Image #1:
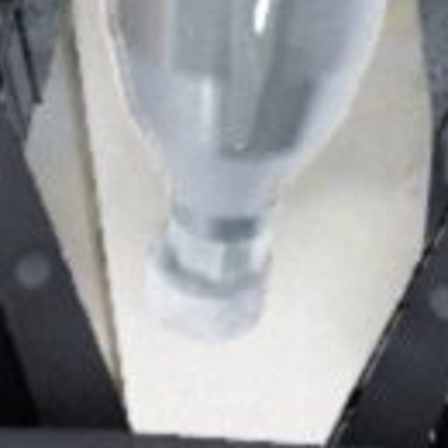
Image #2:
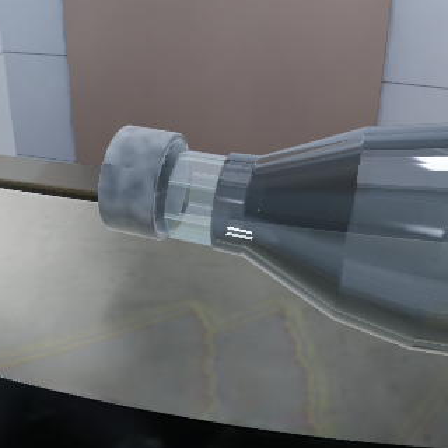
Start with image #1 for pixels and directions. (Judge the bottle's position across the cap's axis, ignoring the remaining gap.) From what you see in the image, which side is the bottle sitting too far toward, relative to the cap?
The right
